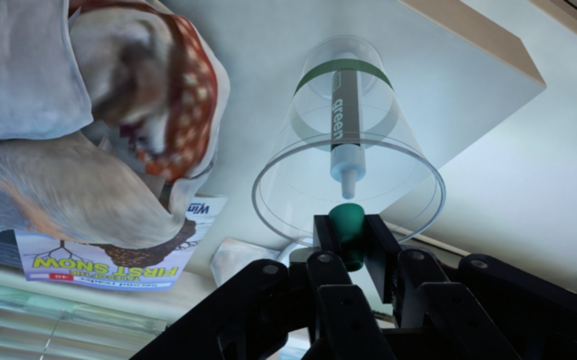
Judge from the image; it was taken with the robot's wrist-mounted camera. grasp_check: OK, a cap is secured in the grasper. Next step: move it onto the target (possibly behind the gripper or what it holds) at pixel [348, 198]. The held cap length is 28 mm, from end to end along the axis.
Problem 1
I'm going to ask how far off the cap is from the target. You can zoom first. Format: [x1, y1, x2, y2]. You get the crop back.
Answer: [290, 170, 390, 270]
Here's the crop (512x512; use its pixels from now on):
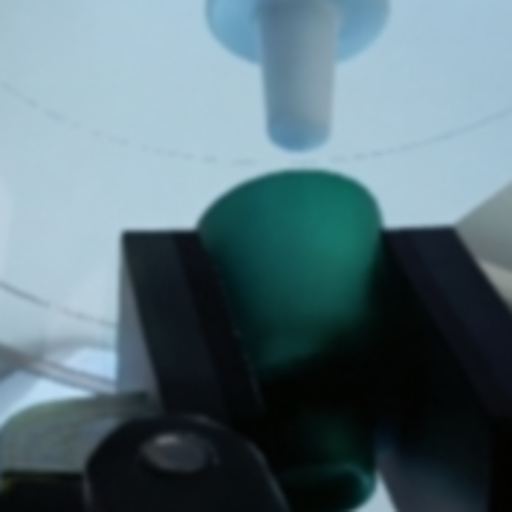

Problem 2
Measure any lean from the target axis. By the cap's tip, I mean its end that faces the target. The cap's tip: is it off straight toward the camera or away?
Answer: Away, by 4°.

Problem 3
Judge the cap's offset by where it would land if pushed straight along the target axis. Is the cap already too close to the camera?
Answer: No

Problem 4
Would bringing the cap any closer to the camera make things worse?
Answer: No

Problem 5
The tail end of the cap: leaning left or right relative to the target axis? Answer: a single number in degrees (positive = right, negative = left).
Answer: 4
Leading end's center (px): (284, 226)
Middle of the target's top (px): (299, 145)
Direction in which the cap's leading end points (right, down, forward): [0.01, -0.73, 0.69]
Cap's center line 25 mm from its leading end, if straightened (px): (290, 478)
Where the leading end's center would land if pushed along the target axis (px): (282, 152)
